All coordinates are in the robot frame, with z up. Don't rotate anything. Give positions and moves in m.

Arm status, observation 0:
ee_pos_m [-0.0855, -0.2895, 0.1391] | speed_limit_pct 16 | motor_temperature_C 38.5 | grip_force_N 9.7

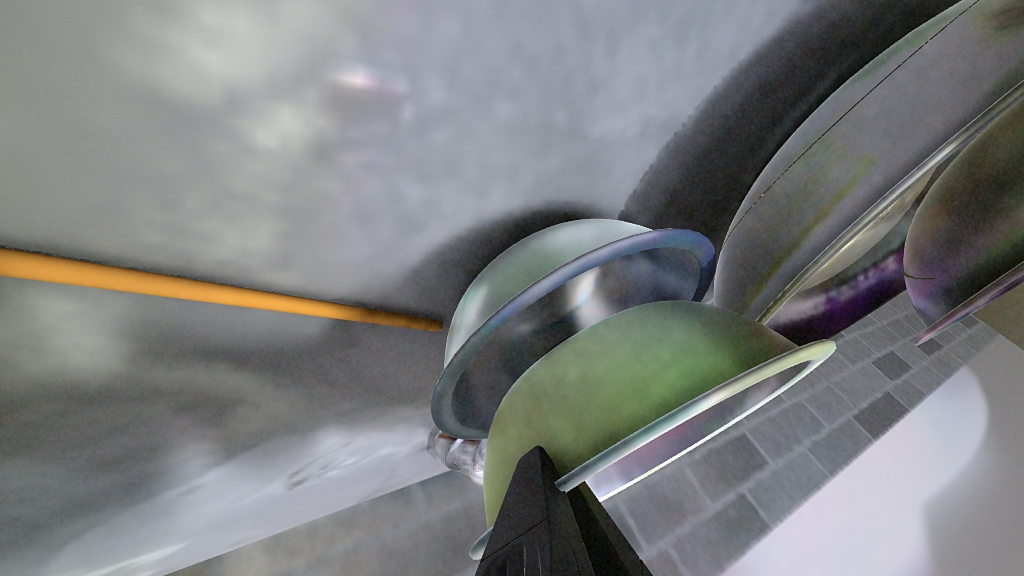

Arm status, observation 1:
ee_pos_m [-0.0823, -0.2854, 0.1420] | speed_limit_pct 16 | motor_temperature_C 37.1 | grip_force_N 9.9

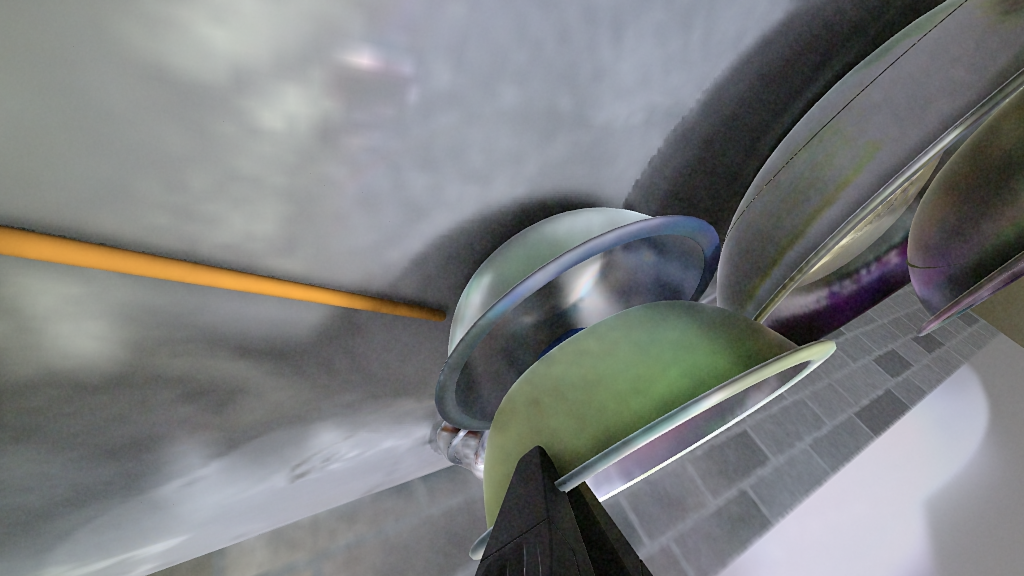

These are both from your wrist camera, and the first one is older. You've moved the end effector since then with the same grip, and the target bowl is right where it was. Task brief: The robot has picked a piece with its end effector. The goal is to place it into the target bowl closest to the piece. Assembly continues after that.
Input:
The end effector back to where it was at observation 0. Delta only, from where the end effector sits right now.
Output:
[-0.0032, -0.0041, -0.0029]
